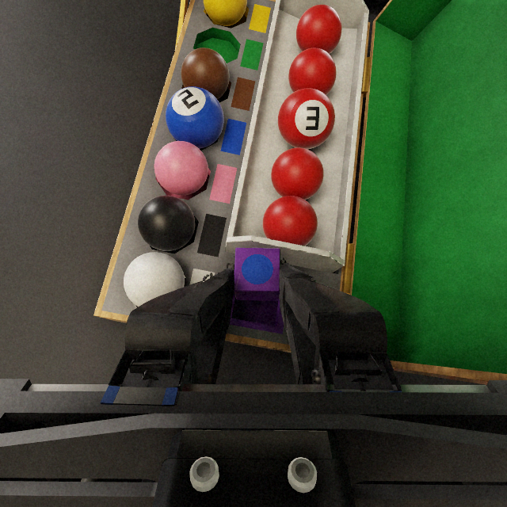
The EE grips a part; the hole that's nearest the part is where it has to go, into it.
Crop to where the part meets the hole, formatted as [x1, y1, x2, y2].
[180, 220, 330, 370]
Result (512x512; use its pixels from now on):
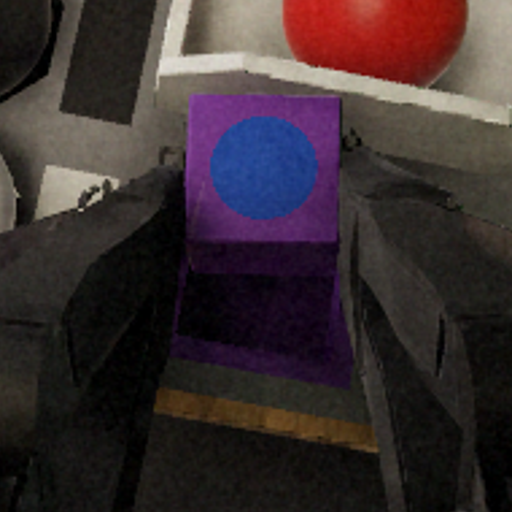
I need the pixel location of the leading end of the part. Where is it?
(264, 206)
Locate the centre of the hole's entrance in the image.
(266, 270)
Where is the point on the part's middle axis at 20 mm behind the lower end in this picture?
(263, 171)
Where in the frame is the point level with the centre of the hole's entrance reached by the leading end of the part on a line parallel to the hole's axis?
(261, 211)
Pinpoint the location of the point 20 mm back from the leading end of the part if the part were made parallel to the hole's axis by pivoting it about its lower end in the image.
(282, 179)
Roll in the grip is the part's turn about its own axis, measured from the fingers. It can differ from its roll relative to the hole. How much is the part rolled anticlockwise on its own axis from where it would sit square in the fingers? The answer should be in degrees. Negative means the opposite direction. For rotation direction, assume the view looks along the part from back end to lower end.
-2
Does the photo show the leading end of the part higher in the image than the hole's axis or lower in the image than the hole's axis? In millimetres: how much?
higher, 9.5 mm
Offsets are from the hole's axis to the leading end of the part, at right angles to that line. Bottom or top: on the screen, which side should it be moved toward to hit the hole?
bottom
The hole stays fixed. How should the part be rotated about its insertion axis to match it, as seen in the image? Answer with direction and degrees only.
clockwise 9 degrees
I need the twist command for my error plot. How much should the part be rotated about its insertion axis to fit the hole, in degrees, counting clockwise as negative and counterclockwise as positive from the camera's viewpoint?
-9°
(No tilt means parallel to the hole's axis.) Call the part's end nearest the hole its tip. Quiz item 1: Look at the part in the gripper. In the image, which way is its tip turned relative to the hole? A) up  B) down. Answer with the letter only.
B
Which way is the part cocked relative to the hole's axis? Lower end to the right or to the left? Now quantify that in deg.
right, 8°
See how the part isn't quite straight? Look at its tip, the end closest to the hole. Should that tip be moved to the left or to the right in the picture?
Left
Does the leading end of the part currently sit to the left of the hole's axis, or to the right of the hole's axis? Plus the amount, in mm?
left, 0.8 mm
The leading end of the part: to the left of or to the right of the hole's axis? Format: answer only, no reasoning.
left
